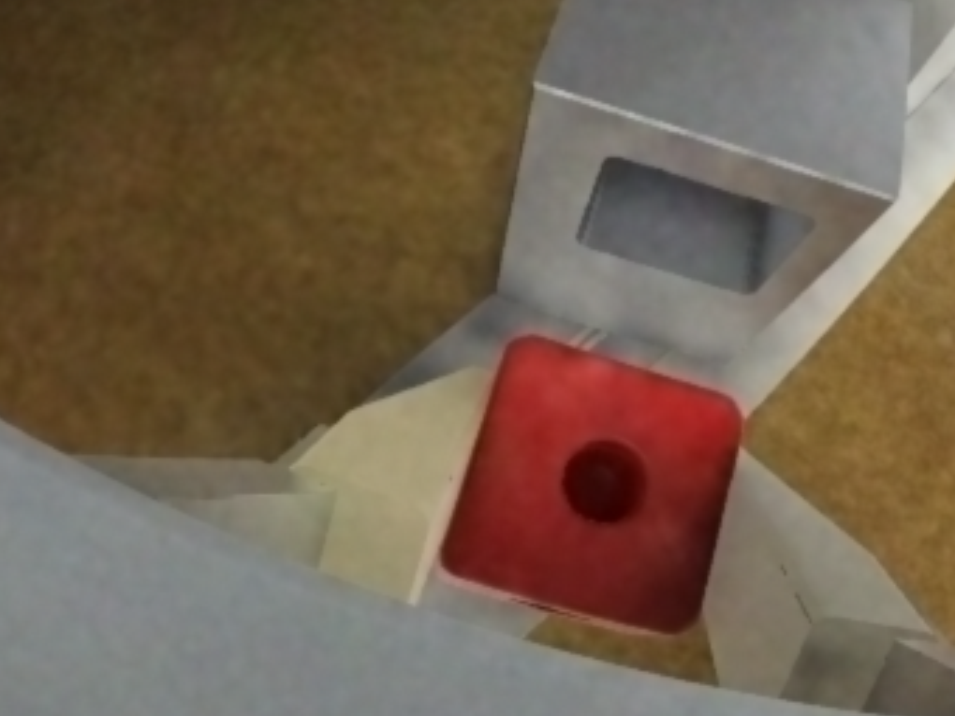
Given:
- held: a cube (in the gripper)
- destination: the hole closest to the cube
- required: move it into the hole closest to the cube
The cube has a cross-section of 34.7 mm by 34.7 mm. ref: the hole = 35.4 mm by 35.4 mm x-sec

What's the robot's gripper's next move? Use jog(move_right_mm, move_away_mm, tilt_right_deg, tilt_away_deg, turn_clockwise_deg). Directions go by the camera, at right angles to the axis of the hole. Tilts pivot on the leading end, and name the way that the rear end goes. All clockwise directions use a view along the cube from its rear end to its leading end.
jog(5.9, 3.9, 0, 1, -2)

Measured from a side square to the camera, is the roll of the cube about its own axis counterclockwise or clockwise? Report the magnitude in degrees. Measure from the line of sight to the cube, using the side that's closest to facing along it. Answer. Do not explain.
Clockwise, 8°

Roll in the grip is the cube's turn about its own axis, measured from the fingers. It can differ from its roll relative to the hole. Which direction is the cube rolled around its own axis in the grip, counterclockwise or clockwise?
Clockwise

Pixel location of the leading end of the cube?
(609, 390)

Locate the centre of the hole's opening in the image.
(687, 233)

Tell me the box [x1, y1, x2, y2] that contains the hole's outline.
[573, 152, 821, 297]

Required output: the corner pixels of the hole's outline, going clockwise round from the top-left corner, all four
(606, 152), (821, 219), (751, 297), (573, 243)

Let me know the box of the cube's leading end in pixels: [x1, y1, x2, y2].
[492, 322, 752, 442]

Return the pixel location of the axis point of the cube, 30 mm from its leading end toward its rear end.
(557, 579)

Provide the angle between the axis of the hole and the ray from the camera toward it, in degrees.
63°

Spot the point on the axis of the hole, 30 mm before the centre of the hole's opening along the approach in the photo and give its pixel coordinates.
(647, 397)

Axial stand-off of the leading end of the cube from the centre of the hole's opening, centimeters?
3.2 cm

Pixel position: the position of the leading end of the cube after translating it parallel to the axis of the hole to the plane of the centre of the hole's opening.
(655, 214)
